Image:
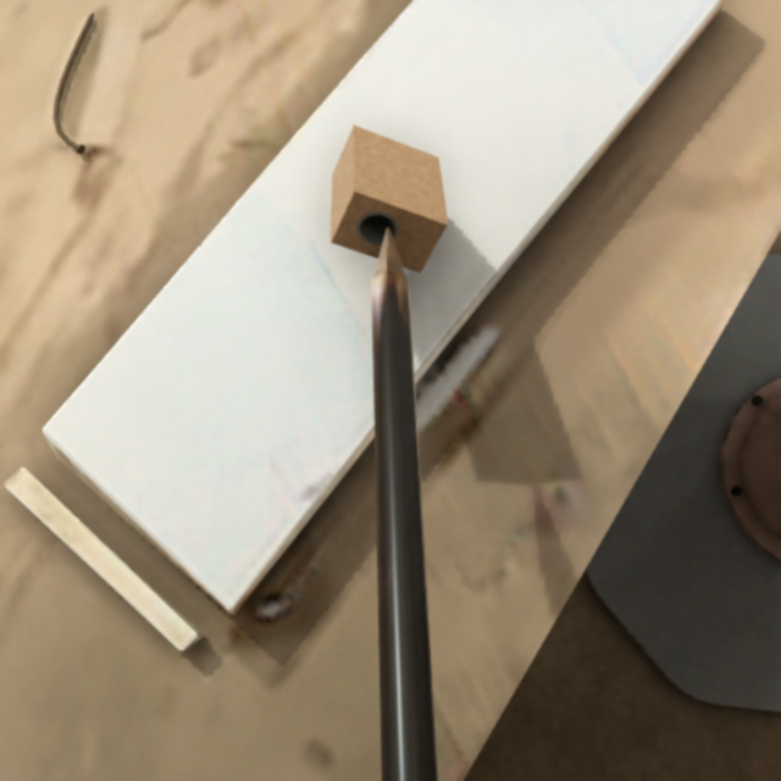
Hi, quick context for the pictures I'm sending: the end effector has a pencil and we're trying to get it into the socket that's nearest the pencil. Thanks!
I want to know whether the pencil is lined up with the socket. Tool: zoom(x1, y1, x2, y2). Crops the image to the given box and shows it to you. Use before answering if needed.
zoom(300, 170, 450, 320)
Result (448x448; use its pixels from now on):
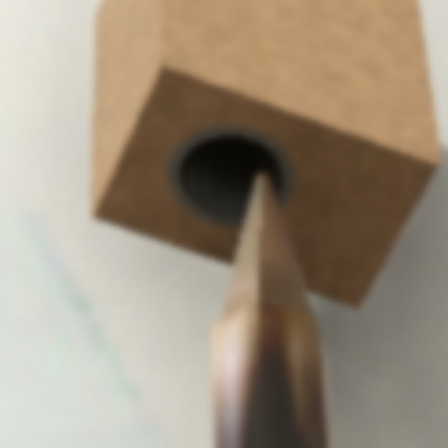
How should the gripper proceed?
Swing the pencil's rear end 10.9 degrees towards the camera, pivoting on its leading end. Move the pencil 2.2 mm left. Then push it straight in.
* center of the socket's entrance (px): x=230, y=177
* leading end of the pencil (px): x=262, y=177
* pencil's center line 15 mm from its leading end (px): x=268, y=339
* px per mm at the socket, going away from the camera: 12.4
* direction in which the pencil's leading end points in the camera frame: [-0.03, -0.81, 0.59]
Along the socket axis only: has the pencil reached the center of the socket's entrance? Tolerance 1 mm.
yes
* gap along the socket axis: 0.3 mm
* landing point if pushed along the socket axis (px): x=262, y=174
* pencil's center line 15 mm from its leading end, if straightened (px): x=269, y=305
